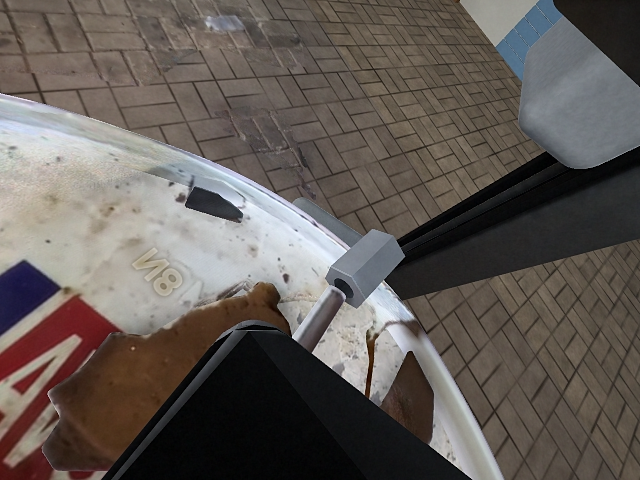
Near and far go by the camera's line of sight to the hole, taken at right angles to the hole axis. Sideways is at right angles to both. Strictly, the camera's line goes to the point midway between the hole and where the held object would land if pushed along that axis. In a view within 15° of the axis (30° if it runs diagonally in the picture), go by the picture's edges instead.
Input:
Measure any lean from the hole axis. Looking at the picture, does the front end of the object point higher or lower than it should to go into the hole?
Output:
higher
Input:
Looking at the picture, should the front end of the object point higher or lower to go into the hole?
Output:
lower
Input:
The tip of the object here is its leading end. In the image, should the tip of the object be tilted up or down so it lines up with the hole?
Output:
down
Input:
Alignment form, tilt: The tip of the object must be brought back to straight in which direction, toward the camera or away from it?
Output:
The tip must be brought back 12° away from the camera.
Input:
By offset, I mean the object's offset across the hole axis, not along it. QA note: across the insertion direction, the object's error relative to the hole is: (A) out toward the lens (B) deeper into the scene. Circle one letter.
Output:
B
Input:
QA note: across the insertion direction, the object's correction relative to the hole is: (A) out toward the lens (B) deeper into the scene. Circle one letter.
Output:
A
